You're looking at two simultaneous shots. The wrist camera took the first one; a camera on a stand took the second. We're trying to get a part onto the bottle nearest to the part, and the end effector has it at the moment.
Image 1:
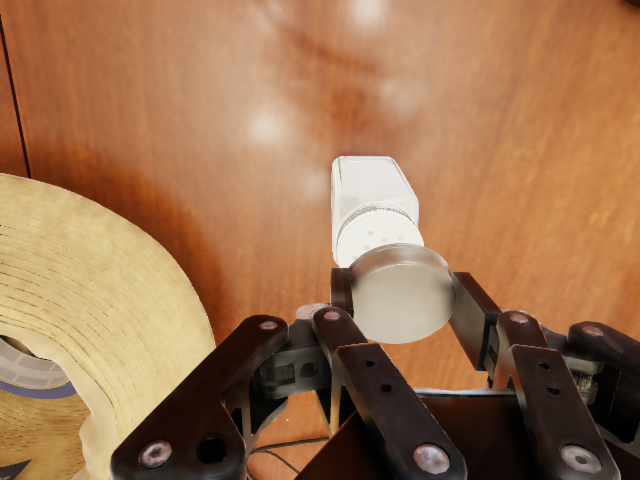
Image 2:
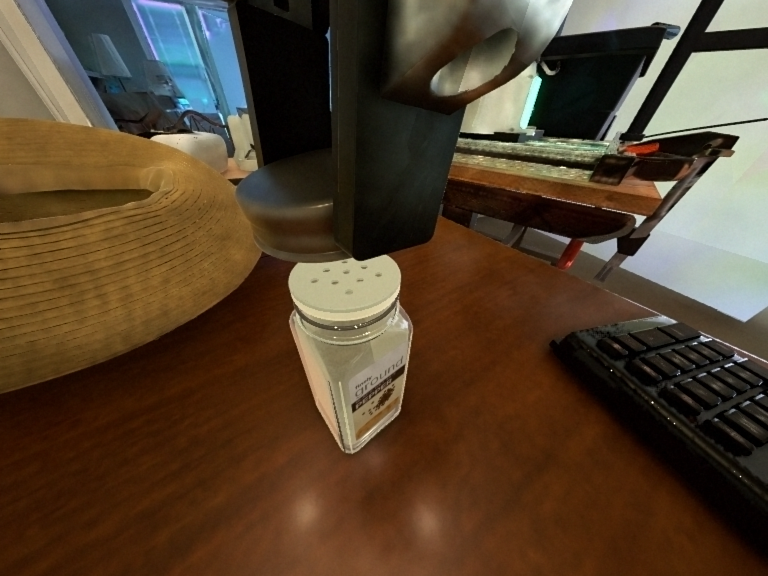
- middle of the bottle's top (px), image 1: x=380, y=254
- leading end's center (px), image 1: x=395, y=286
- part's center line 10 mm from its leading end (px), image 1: x=399, y=303
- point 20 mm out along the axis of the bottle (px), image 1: x=386, y=276
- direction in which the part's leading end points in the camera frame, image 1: [0.00, -0.56, 0.83]
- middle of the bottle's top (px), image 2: x=346, y=271
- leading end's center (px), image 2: x=337, y=214
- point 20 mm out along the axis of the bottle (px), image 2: x=341, y=217
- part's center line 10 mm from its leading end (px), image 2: x=327, y=176
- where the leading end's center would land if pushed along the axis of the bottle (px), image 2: x=343, y=279
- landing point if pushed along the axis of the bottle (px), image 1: x=388, y=261

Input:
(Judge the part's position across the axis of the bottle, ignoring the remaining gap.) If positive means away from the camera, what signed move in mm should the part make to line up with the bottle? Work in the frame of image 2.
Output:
+4.7 mm

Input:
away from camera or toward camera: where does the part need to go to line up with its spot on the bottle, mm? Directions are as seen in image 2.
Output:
away from camera, 4.7 mm

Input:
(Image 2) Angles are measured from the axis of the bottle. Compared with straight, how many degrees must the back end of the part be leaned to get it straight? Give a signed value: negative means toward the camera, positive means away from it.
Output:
+5°

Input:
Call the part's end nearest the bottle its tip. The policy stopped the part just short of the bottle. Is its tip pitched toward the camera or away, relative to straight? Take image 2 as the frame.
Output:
Its tip is pitched away from the camera.
